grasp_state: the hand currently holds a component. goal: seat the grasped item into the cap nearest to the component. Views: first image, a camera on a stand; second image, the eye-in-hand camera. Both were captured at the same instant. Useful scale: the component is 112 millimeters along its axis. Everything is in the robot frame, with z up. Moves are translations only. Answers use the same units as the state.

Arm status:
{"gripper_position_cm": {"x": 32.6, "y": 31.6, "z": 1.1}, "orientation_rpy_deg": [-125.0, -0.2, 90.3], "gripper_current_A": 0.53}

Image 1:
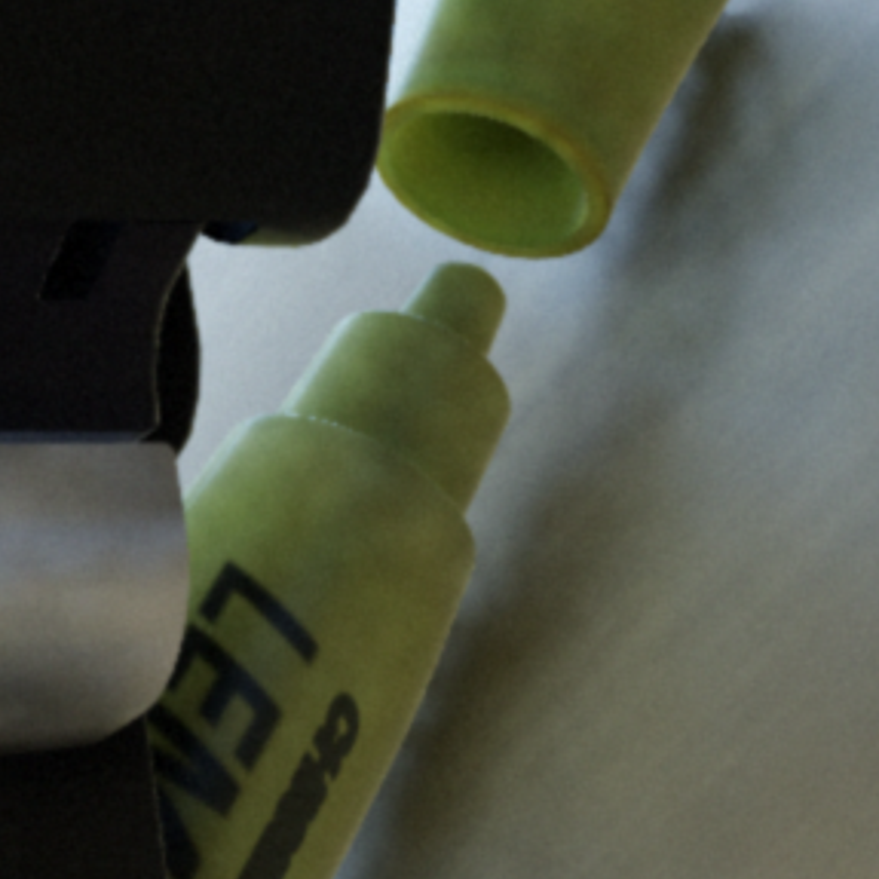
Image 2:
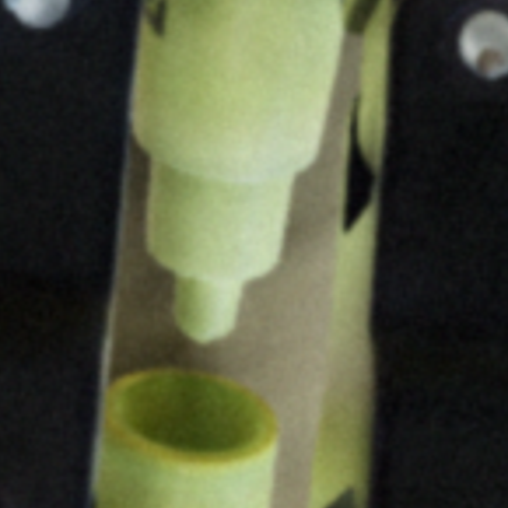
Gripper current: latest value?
0.53 A

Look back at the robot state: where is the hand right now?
{"x": 32.6, "y": 31.6, "z": 1.1}
